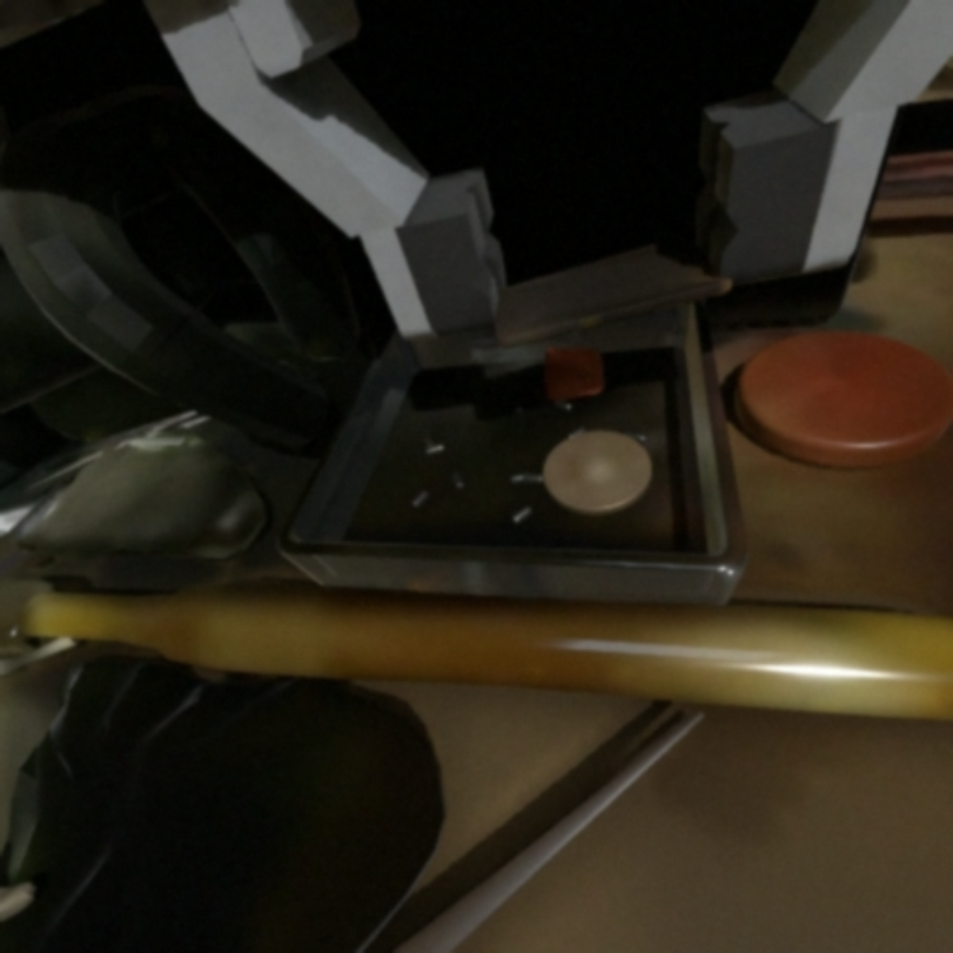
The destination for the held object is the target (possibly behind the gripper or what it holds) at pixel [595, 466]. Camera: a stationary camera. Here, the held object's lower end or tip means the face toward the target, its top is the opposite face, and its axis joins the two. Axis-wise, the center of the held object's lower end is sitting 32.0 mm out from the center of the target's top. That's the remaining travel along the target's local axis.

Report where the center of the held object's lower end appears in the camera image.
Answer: (597, 299)
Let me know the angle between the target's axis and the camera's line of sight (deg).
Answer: 42°
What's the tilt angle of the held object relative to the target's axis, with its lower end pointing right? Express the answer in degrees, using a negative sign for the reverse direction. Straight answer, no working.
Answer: 0
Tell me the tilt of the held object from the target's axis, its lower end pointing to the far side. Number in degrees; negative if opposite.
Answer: -2
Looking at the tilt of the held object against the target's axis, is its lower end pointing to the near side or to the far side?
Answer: near side
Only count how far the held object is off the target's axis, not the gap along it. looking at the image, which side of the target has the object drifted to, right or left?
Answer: right
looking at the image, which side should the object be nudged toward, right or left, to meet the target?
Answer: left
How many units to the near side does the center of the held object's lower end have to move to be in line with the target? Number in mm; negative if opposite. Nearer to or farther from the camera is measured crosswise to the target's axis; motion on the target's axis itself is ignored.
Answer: 3
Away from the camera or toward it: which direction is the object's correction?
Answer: Toward the camera.
